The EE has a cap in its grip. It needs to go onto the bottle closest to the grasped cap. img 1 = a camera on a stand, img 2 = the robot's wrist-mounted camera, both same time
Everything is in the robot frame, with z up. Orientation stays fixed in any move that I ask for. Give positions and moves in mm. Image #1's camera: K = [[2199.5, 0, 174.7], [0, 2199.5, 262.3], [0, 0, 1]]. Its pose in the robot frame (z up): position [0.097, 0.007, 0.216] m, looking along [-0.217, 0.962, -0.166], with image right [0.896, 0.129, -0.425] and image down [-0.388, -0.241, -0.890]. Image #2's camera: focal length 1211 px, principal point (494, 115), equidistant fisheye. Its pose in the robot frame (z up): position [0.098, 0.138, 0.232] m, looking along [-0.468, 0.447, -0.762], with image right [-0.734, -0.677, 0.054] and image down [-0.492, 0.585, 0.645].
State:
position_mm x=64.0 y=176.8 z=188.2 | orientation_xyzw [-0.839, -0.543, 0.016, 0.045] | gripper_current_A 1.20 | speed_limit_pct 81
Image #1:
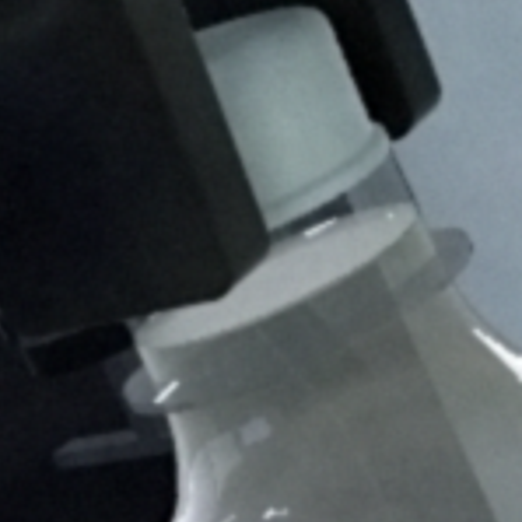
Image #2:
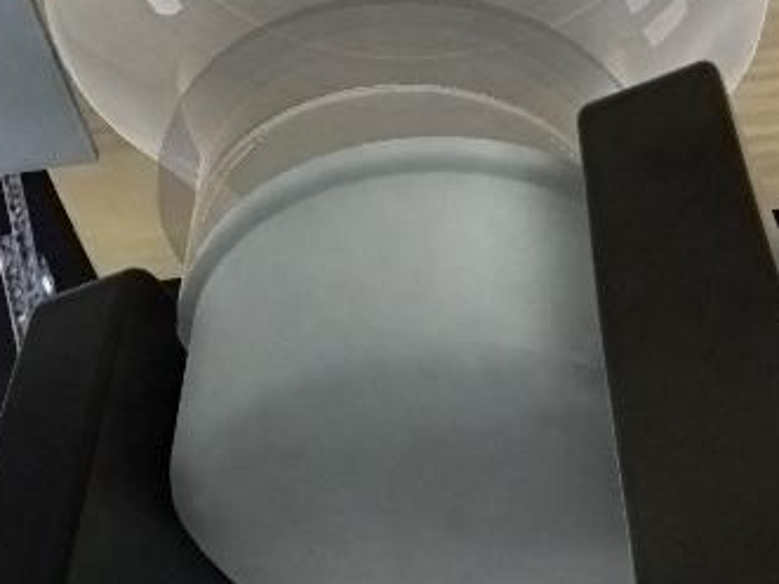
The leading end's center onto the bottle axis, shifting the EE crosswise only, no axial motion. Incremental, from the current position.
x=1.5 y=1.1 z=0.0

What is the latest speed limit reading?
81%
